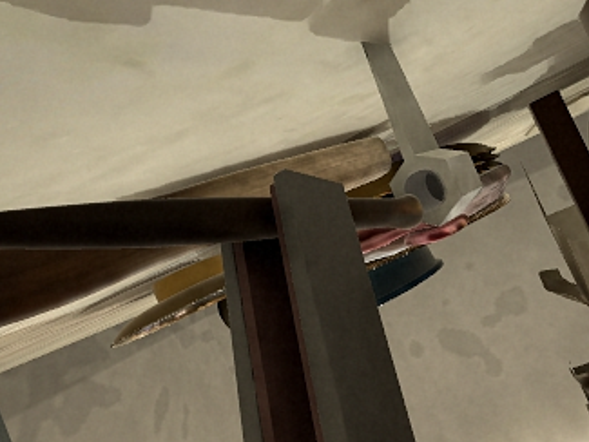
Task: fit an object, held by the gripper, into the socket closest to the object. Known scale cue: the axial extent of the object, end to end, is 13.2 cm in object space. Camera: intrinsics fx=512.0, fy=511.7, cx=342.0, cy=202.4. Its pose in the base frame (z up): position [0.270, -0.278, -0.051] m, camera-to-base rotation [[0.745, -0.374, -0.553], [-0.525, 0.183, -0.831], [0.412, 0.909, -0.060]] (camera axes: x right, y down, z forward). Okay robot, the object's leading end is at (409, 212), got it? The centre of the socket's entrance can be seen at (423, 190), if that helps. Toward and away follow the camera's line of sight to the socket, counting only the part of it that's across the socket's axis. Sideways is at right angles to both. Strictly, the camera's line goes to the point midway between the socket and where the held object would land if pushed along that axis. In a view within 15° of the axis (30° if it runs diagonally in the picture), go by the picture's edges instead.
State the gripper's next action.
Swing the object's rear end 11° down in the image, pivoting on its leading end. Move the object 4.7 mm up in the image and 4.4 mm towards the camera. Then push it straight in.
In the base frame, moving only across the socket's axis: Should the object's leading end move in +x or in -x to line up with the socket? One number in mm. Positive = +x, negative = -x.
4.4
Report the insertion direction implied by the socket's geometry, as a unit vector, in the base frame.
[0.00, -1.00, 0.00]
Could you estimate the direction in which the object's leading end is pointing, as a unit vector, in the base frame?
[0.00, -0.98, 0.19]
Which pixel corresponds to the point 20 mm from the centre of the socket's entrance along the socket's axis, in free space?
(398, 200)
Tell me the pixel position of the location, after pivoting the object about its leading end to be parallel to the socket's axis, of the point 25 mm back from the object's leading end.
(373, 229)
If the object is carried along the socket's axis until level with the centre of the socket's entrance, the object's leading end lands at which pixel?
(418, 207)
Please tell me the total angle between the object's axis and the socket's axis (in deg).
11
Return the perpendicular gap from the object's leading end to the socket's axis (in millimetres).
6.4
